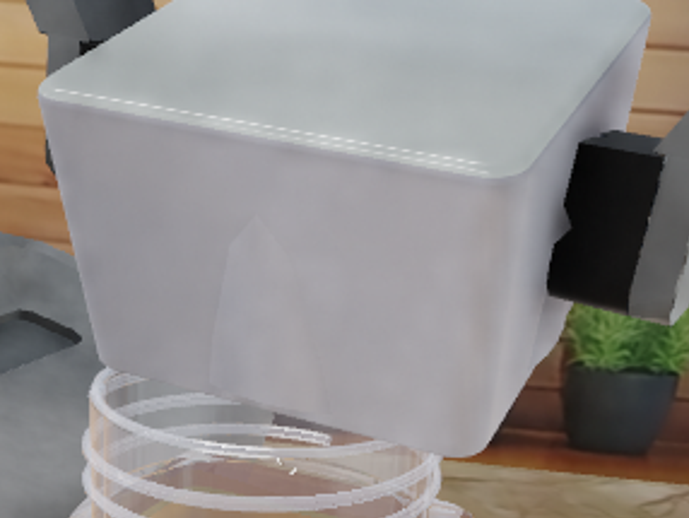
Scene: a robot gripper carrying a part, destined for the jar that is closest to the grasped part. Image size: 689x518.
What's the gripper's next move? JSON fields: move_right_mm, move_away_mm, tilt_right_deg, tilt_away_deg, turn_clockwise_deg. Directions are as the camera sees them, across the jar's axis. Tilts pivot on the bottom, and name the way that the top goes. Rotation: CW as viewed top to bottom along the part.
{"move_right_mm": -11.5, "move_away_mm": 2.1, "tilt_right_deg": 4, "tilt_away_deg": 16, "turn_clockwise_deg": 0}
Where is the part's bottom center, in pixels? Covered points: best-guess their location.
(357, 310)
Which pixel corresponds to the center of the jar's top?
(266, 389)
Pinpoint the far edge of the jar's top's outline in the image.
(274, 342)
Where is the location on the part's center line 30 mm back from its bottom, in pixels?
(360, 80)
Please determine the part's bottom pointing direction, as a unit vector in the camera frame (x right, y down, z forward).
[0.01, 0.74, 0.67]
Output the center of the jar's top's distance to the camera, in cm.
17.2 cm
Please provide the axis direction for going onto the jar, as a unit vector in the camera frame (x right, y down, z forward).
[-0.06, 0.90, 0.44]
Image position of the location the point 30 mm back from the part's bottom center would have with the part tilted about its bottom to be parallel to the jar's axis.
(376, 65)
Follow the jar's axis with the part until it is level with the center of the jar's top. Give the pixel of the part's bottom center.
(350, 399)
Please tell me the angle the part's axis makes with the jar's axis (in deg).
17 degrees
